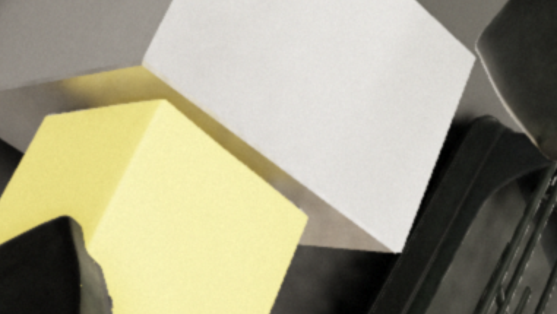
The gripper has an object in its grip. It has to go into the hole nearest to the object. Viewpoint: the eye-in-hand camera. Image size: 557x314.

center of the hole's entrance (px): (172, 161)
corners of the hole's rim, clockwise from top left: (46, 113), (152, 101), (308, 214), (187, 208)
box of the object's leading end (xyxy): [44, 95, 312, 216]
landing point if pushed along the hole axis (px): (184, 142)
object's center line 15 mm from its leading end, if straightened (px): (136, 242)
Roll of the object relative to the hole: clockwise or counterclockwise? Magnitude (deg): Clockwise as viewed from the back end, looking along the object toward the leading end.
3° clockwise
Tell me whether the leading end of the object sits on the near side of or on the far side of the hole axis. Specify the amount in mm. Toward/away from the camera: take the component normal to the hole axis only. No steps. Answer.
14 mm to the near side
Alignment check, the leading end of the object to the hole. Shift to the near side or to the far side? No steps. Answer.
far side
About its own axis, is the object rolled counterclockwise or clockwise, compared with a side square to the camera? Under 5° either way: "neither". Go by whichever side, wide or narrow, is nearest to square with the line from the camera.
clockwise
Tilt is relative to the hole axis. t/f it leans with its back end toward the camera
true
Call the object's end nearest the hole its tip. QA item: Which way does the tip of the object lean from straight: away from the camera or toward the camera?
The tip leans 4° away from the camera.
